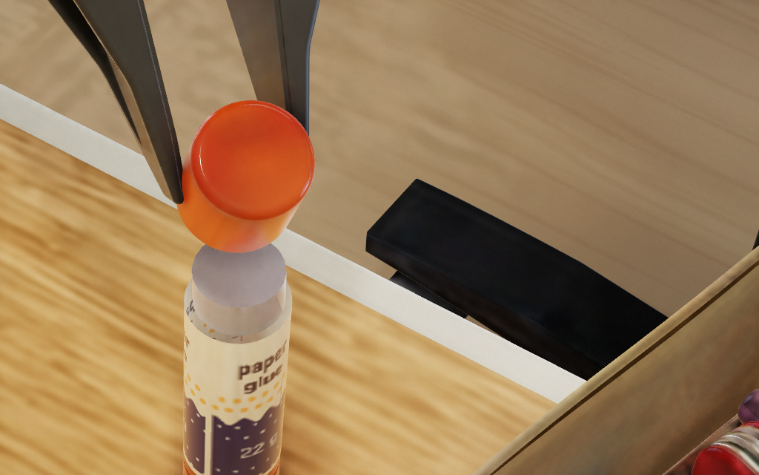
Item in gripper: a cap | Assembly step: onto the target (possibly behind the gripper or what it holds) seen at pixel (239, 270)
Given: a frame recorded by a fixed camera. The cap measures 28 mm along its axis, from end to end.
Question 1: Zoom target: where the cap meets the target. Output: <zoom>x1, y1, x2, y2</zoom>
<zoom>90, 30, 420, 360</zoom>
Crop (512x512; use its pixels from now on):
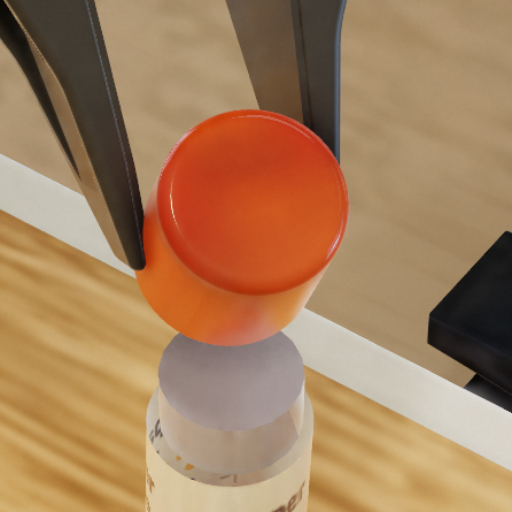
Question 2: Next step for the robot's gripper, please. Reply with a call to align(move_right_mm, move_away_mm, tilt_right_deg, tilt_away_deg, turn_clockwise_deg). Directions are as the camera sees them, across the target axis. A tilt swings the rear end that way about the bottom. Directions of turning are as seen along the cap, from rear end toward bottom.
align(0.9, -1.9, -7, 23, 0)
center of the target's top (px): (231, 372)
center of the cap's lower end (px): (225, 256)
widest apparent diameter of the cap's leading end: 187 px
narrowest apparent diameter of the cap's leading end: 177 px
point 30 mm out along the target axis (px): (232, 243)
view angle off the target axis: 38°
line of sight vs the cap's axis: 18°
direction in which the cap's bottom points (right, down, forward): [-0.19, 0.26, 0.95]
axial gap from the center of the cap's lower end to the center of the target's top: 25 mm
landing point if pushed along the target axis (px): (225, 362)
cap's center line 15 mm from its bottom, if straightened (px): (226, 187)
